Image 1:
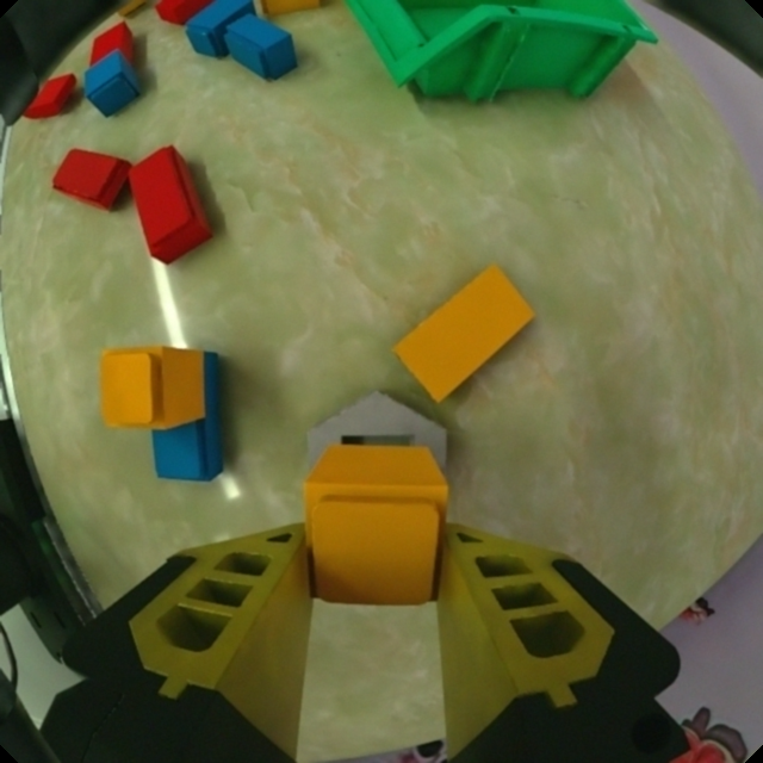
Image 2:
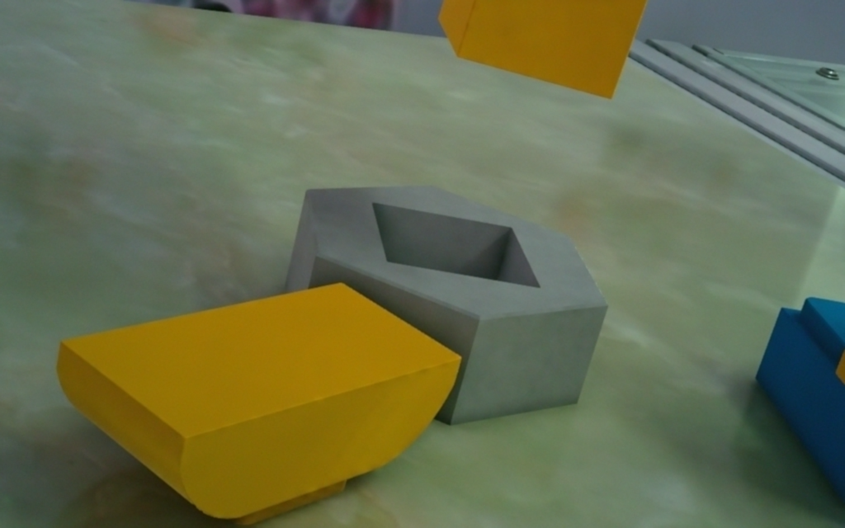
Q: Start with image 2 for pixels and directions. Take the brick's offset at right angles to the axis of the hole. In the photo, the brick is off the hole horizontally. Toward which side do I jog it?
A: The left side
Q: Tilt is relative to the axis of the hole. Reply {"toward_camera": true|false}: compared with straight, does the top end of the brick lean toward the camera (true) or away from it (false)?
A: {"toward_camera": false}
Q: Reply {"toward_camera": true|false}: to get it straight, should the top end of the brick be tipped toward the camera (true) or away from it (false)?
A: {"toward_camera": true}
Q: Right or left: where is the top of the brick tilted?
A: right
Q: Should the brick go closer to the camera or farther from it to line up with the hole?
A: Farther
